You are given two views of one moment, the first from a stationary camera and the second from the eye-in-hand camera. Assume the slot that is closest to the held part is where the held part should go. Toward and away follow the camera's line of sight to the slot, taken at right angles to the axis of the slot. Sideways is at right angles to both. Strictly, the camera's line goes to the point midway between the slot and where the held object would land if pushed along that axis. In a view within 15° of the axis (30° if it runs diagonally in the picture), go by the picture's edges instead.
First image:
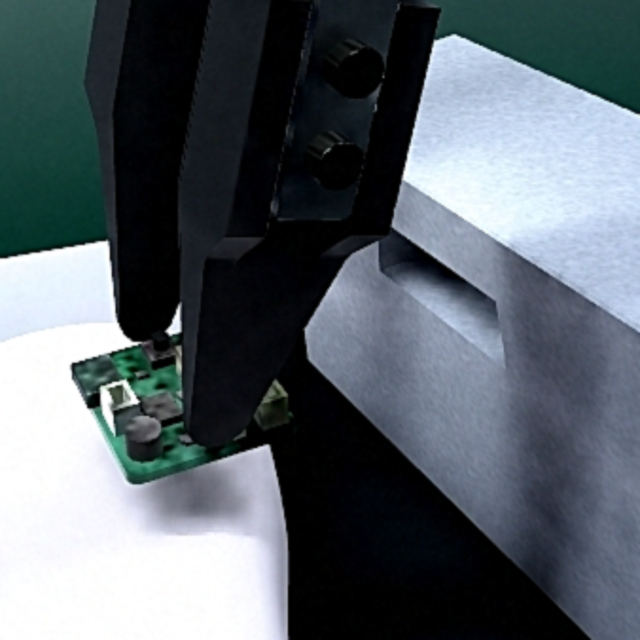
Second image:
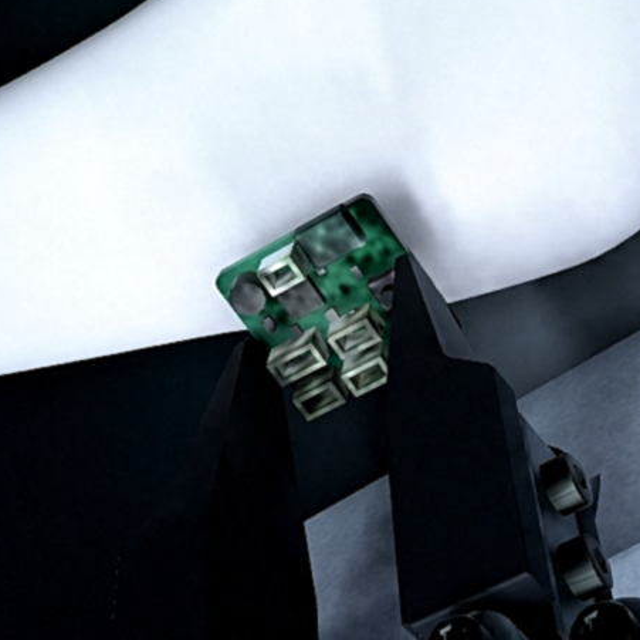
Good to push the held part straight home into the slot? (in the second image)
No. Tilt the held part's back end 5° farther from the camera, pivoting on its leading end. Twist it 2° counterclockwise, as seen from its back end. Then slide it straight in.
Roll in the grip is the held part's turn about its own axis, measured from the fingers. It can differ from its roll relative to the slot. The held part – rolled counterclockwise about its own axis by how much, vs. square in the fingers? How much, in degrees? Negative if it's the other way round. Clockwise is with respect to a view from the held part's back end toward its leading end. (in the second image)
-2
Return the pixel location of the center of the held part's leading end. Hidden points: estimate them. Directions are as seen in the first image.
[257, 361]
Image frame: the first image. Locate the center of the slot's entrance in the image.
[435, 286]
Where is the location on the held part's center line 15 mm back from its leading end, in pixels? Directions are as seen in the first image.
[153, 391]
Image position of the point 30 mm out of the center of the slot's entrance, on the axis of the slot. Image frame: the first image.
[248, 361]
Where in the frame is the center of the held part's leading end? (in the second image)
[384, 379]
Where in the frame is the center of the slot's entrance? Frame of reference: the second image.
[510, 542]
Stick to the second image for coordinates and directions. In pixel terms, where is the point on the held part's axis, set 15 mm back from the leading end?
[321, 291]
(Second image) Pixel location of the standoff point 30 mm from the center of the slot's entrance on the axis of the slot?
[381, 373]
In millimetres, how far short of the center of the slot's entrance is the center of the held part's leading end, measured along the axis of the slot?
28.9 mm
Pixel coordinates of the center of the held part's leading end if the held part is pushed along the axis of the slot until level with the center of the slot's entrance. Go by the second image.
[509, 542]
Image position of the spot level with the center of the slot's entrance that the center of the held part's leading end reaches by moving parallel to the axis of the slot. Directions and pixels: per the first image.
[436, 288]
